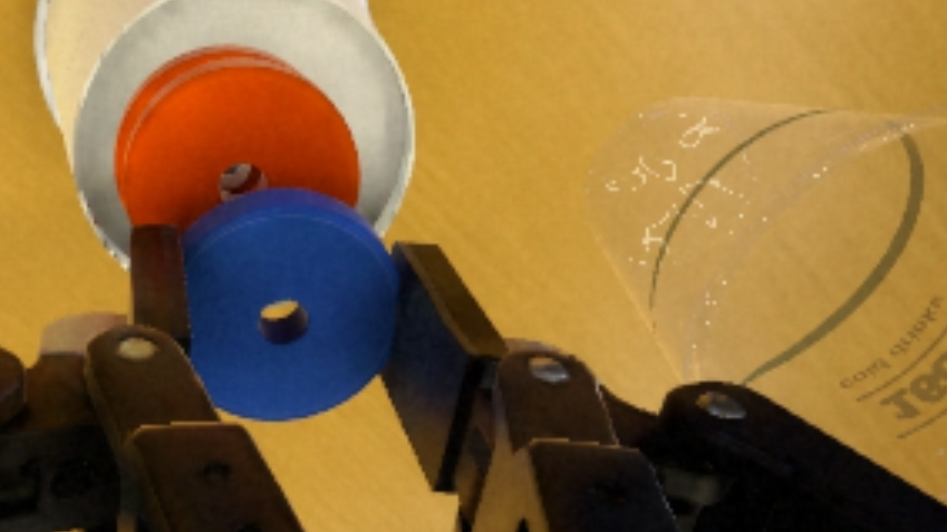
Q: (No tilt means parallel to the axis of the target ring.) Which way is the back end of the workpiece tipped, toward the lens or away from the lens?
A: Away from the lens
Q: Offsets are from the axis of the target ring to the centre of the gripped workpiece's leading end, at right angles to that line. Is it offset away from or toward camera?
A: Away
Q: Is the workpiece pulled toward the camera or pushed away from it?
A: pushed
